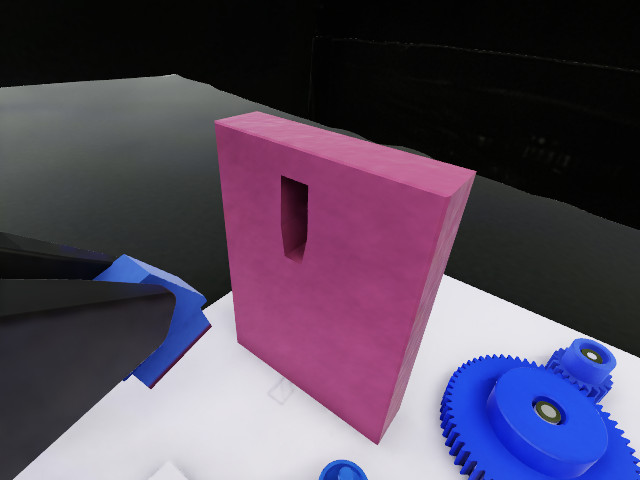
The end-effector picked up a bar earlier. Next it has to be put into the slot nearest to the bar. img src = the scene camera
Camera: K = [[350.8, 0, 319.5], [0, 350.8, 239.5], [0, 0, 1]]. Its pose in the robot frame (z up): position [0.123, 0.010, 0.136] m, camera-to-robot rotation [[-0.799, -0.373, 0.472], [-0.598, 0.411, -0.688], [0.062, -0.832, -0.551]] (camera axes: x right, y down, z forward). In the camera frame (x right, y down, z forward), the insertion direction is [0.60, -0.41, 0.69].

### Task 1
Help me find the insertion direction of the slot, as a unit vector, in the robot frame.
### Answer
[0.00, -1.00, 0.00]
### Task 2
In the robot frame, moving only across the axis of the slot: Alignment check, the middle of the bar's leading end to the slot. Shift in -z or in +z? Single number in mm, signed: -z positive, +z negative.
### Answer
-0.1
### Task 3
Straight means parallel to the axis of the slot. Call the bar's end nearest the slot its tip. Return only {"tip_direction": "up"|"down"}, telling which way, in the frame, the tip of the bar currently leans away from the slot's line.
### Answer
{"tip_direction": "up"}
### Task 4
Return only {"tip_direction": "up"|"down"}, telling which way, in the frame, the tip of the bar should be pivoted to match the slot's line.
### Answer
{"tip_direction": "down"}
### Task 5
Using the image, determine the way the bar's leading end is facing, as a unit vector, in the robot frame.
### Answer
[0.02, -0.96, 0.28]
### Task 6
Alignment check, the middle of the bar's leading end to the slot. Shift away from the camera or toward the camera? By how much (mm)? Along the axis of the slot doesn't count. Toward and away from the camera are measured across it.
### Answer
0.3 mm toward
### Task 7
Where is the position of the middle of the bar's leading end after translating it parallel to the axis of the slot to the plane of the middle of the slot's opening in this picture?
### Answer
(293,223)
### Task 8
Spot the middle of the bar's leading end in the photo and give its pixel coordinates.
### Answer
(190,283)
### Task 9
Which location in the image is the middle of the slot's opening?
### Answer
(293,223)
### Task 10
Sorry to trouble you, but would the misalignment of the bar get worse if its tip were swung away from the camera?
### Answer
No
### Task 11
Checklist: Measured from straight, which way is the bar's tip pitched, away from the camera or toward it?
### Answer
The tip is pitched 11° toward the camera.
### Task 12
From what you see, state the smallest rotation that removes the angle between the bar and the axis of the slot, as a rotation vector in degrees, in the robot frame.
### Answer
[16, 0, -1]
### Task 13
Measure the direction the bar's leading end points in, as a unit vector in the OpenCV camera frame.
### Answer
[0.58, -0.63, 0.51]
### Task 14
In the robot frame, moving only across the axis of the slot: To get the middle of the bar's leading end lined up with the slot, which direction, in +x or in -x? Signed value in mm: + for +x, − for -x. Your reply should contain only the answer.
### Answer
-0.2
